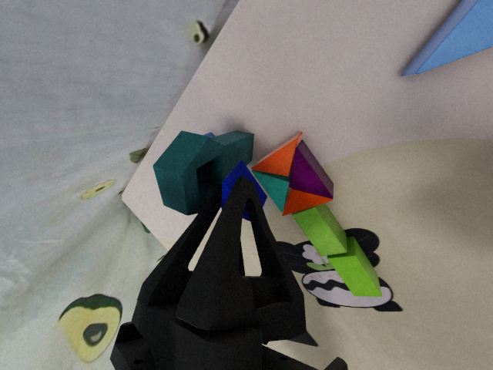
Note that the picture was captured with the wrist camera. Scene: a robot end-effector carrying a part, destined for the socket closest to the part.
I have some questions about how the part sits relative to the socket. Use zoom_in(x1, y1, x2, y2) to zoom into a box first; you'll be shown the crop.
zoom_in(180, 120, 290, 230)
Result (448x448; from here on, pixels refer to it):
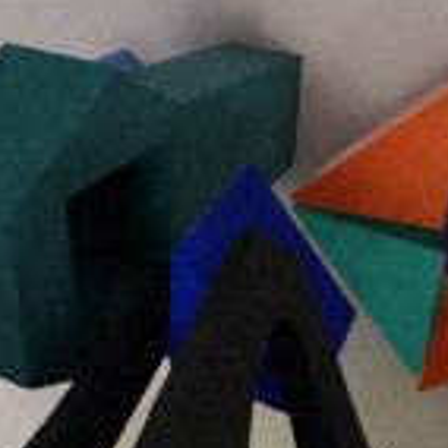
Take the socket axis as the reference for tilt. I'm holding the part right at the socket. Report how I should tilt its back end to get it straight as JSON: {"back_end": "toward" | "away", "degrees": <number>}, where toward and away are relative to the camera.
{"back_end": "toward", "degrees": 8}
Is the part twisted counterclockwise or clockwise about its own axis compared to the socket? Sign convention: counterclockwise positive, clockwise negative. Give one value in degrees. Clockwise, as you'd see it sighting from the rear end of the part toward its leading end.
+8
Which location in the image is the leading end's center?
(207, 262)
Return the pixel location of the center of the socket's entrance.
(126, 237)
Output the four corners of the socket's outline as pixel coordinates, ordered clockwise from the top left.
(63, 199), (169, 138), (172, 265), (81, 343)
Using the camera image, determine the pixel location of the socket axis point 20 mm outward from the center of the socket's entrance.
(222, 268)
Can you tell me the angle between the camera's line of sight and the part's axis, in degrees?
73
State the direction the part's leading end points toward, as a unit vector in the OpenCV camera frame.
[-0.91, -0.35, 0.21]
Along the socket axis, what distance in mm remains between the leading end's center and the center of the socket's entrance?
15.9 mm
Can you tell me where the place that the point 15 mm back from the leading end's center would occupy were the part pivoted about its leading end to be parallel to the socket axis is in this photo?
(283, 286)
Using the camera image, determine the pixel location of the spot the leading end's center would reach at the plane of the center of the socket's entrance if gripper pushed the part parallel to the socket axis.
(133, 238)
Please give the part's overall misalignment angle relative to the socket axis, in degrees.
8
